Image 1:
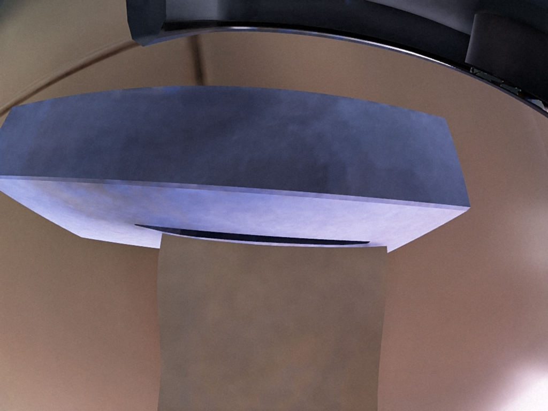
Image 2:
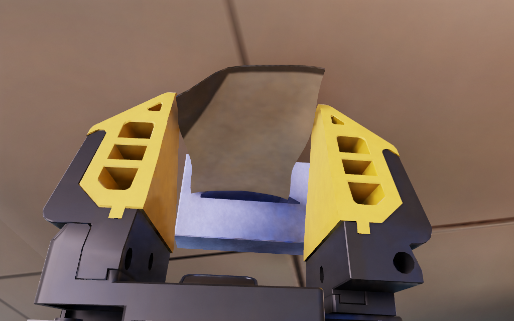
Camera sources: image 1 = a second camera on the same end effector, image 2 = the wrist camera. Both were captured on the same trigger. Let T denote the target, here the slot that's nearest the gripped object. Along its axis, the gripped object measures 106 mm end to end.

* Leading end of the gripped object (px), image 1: (276, 242)
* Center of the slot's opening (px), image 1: (250, 238)
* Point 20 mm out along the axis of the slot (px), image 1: (243, 321)
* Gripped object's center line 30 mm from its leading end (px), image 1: (268, 365)
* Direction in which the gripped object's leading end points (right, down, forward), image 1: [0.06, -0.92, 0.39]
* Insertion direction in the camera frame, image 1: [0.05, -0.93, 0.37]
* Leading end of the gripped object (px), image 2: (239, 193)
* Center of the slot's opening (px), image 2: (250, 195)
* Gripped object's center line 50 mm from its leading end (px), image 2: (246, 148)
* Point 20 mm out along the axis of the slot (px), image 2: (253, 179)
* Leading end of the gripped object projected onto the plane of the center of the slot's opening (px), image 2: (239, 193)
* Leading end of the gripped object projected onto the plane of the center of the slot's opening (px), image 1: (276, 241)

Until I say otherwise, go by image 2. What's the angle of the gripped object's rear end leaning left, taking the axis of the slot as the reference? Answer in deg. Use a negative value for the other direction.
-1

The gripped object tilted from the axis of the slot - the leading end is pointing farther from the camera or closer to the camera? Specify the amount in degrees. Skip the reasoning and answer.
Farther, 1°

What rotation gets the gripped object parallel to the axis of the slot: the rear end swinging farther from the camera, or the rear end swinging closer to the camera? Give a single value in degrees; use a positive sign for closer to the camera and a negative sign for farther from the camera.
-1

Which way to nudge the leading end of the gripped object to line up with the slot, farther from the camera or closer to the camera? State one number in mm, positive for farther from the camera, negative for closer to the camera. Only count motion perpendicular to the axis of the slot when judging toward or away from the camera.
0

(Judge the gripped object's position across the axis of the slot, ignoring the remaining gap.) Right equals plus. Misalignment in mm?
-7 mm

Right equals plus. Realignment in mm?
7 mm

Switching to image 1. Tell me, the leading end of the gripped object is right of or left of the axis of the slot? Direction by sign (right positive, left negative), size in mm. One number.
7

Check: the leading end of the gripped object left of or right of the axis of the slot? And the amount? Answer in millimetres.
Right, 7 mm
